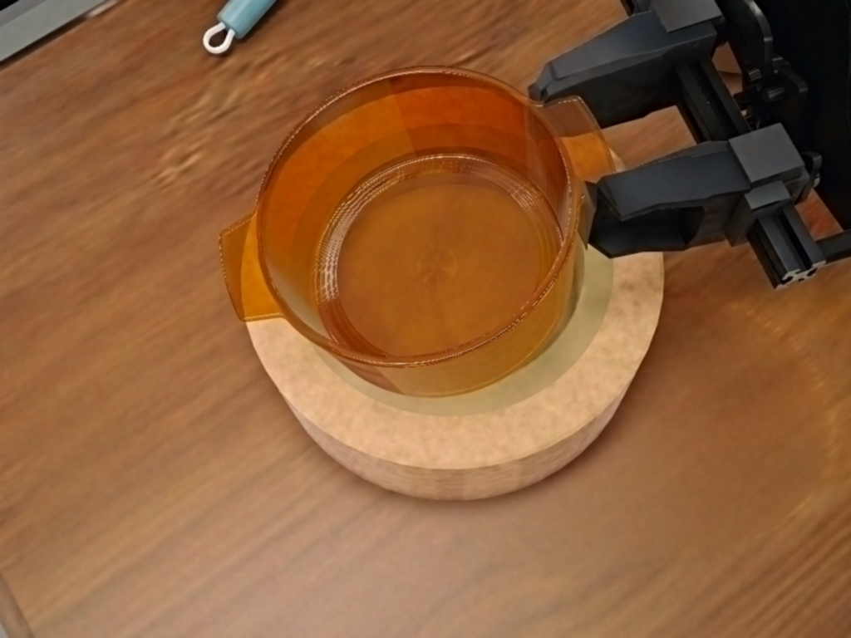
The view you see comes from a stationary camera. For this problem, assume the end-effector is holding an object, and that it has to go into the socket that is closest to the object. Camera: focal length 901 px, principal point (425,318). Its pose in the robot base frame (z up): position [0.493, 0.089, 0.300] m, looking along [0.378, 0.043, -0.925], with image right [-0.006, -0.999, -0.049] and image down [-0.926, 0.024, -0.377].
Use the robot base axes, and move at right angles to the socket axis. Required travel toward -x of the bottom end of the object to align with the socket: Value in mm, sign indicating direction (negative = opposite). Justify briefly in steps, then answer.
Move to the right ≈ 3.7 mm, along [0.05, -1.00, 0.00]
Move further from the camera ≈ 9.8 mm, along [1.00, 0.05, 0.00]
x: 3.7 × 0.05 + 9.8 × 1.0 = 10.0 mm
=> -10.0
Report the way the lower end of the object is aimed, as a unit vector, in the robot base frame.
[0.03, -0.14, -0.99]
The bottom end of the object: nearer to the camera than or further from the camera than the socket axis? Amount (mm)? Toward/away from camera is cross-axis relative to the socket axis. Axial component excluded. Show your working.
Lower end at (438,269), socket at (450,260)
Gap along the axis ≈ 14.5 mm
Pushed straight in, it lands at (440,289)
Its miss has a component of 28.7 px nearer to the camera
Scale that way ≈ 2.93 px/mm
Offset = 28.7 / 2.93 = 9.8 mm
=> Nearer, 9.8 mm
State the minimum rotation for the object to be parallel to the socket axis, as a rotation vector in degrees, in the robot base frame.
[8, 2, 0]
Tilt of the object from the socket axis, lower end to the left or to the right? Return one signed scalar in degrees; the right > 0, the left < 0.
8
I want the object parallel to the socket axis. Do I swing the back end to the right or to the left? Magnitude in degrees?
Right, 8°
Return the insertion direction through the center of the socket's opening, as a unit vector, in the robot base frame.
[0.00, 0.00, -1.00]
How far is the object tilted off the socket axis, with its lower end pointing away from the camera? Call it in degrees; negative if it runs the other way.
1
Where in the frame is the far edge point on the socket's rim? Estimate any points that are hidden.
(442,146)
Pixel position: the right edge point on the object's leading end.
(573,252)
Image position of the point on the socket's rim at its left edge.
(317,269)
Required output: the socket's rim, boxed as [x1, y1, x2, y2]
[317, 146, 584, 387]
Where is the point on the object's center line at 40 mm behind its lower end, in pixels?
(410,206)
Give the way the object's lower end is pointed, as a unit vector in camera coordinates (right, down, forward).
[0.19, 0.34, 0.92]
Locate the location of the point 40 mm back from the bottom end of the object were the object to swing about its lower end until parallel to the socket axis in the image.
(432,201)
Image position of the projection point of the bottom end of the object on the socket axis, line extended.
(448,238)
